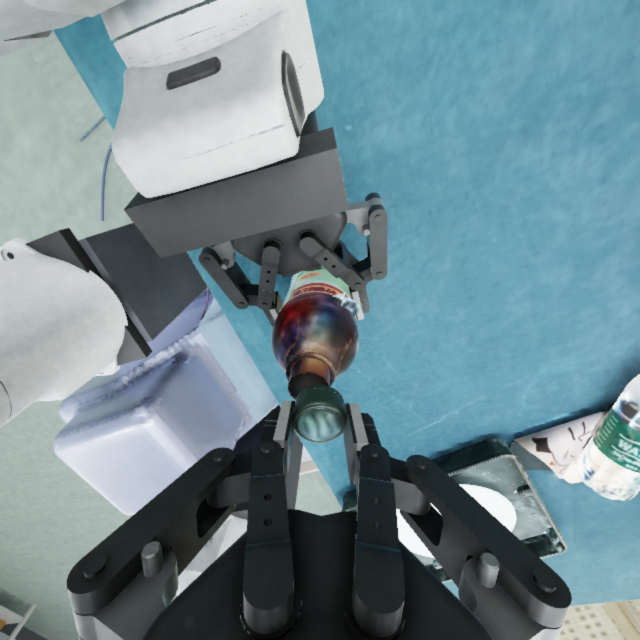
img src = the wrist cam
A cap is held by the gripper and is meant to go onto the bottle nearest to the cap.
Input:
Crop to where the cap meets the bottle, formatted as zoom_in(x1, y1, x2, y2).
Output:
zoom_in(260, 340, 380, 460)
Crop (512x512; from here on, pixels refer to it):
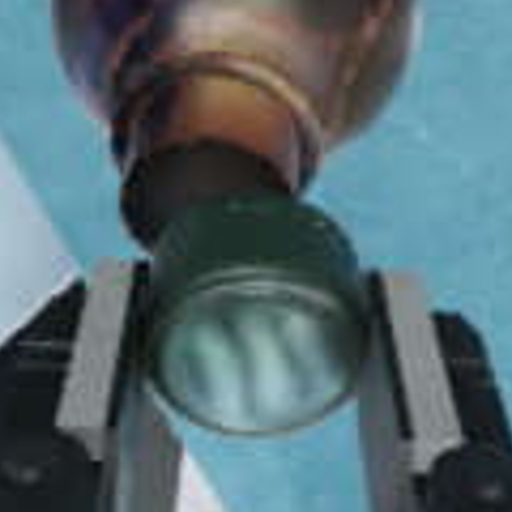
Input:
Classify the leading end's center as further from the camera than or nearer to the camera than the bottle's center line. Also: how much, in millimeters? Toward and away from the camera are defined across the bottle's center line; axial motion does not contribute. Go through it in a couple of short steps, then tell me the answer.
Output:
Leading end at (255, 275), bottle at (207, 207)
Gap along the axis ≈ 11.1 mm
Pushed straight on, it lands at (260, 221)
Its miss has a component of 8.5 px further from the camera
Scale that way ≈ 5.53 px/mm
Offset = 8.5 / 5.53 = 1.5 mm
So: further, 1.5 mm
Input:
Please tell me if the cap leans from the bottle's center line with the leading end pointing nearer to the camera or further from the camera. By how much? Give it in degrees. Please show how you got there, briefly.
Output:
If it were straight, the cap would be seen about 43° from end-on
It's seen about 42° from end-on
Its tail end leans 43 - 42 = 1° nearer to the camera, so its leading end points further from the camera
So: further, 1°
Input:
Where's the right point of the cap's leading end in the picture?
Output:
(361, 283)
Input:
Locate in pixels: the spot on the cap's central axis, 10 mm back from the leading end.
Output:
(255, 329)
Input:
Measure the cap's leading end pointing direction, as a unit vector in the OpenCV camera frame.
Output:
[0.00, -0.45, 0.89]
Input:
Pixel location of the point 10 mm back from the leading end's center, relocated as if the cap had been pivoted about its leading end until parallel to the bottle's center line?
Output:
(251, 330)
